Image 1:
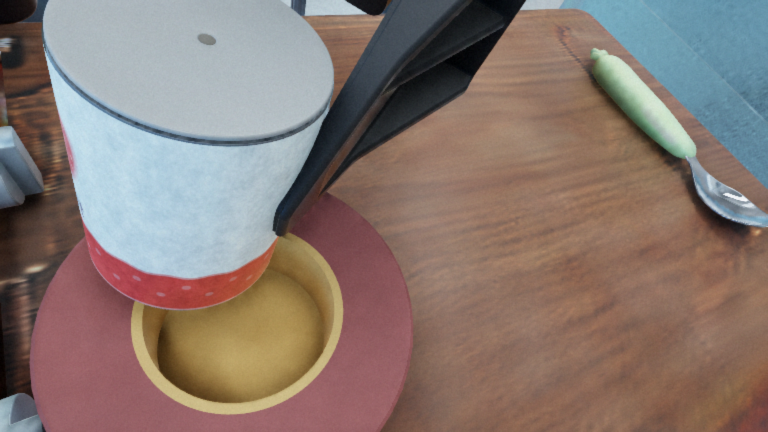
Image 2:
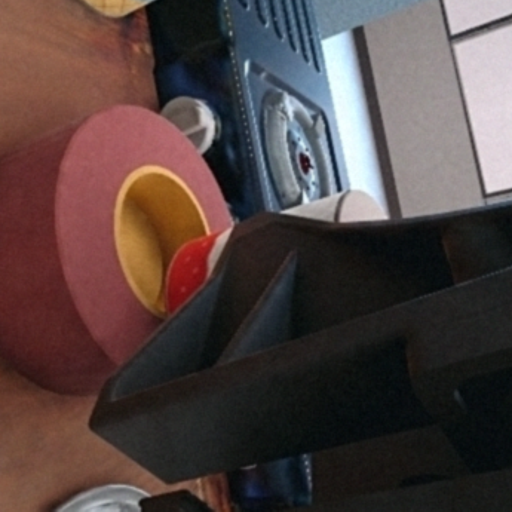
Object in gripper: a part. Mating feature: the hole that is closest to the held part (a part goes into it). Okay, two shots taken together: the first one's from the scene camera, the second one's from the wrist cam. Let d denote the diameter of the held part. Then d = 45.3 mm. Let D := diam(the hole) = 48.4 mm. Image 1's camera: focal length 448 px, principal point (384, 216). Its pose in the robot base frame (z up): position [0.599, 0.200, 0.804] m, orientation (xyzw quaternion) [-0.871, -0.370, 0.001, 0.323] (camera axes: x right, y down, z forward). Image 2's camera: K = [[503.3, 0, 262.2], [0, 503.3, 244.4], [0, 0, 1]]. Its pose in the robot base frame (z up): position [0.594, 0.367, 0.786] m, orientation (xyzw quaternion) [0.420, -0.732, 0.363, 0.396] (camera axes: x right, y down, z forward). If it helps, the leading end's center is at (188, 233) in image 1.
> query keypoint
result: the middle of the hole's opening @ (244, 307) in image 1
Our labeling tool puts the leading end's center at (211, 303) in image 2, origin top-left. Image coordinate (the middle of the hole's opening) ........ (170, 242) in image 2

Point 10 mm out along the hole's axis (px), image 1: (243, 290)
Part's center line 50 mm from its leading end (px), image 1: (202, 90)
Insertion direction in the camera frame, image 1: [-0.24, 0.56, 0.79]
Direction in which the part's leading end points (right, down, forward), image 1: [-0.37, 0.56, 0.74]
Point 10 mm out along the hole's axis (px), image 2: (195, 236)
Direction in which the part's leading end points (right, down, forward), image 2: [-0.81, 0.23, 0.54]
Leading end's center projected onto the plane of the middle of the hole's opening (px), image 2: (196, 306)
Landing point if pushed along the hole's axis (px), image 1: (190, 245)

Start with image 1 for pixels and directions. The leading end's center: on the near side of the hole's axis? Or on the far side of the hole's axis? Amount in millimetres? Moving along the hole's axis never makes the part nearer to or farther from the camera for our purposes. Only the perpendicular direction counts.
Far side, 21.2 mm

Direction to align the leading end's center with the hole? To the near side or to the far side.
Near side

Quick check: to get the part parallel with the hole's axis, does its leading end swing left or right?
Right

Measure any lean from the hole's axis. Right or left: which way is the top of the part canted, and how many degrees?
Right, 8.3 degrees
